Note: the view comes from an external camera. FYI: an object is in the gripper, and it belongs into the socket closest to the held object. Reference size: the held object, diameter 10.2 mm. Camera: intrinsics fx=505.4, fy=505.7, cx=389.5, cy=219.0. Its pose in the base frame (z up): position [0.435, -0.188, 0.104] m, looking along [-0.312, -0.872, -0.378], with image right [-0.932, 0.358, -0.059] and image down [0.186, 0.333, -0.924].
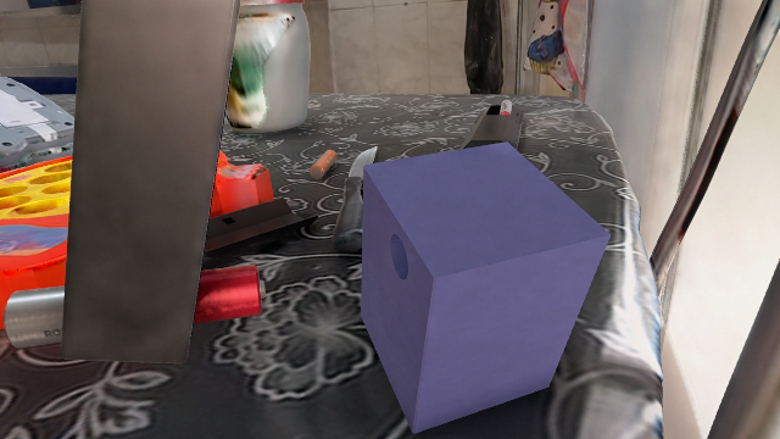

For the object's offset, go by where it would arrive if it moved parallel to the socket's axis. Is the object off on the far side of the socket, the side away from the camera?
No

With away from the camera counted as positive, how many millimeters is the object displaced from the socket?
-4.8 mm

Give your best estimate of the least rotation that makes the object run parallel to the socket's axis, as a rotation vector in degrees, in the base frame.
[0, 4, 5]
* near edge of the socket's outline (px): (406, 255)

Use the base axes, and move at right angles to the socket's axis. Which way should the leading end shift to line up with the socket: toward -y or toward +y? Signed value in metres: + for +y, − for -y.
-0.0044

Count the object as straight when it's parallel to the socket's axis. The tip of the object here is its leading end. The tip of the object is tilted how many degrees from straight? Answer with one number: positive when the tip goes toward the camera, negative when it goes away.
+2°

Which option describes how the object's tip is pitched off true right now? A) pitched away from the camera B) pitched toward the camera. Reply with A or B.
B

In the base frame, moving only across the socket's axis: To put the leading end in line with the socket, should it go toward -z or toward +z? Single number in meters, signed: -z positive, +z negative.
0.0020
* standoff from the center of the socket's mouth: 0.0313 m

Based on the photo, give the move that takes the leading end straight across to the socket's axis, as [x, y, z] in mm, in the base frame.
[0.0, -4.4, -2.0]
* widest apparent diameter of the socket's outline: 47 px
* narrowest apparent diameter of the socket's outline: 15 px
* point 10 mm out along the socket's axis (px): (358, 266)

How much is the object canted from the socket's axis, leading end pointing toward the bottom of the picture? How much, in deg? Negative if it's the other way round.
6
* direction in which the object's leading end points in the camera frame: [0.96, -0.09, 0.27]
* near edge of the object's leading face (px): (265, 288)
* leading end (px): (264, 288)
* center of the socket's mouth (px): (398, 257)
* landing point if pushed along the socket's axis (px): (405, 256)
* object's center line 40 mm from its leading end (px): (41, 316)
